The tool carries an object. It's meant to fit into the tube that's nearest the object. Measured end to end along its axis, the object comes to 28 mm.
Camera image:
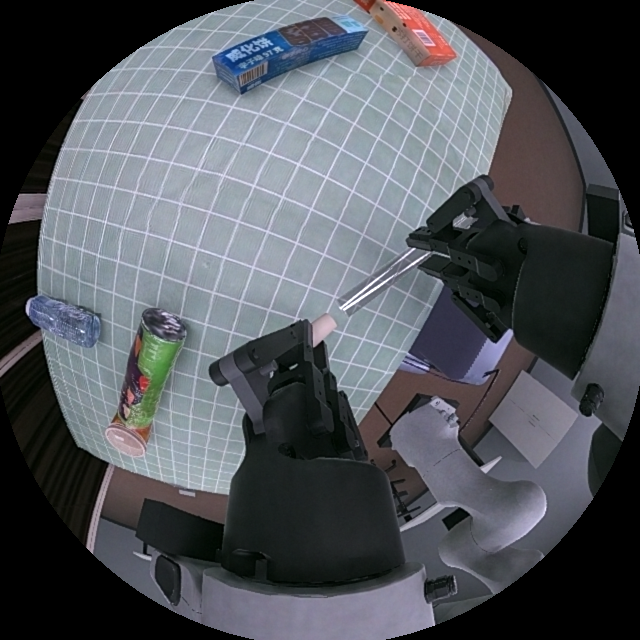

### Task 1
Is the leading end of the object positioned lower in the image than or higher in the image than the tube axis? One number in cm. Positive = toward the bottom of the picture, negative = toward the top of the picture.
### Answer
0.19

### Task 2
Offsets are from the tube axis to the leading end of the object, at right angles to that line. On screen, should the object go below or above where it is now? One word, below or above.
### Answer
above

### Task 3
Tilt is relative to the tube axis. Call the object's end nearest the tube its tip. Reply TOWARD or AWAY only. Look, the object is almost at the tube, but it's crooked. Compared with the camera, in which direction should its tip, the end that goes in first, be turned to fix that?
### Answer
TOWARD

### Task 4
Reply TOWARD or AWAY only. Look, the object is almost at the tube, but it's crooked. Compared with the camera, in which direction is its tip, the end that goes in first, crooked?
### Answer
AWAY

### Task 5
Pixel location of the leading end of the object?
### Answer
(331, 319)

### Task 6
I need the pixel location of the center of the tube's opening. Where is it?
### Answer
(341, 309)

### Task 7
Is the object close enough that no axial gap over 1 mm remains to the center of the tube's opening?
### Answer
No

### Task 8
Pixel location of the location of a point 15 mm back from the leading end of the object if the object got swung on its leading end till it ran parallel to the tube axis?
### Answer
(318, 329)

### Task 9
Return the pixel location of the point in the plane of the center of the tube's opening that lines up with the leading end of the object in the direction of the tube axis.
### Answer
(342, 311)
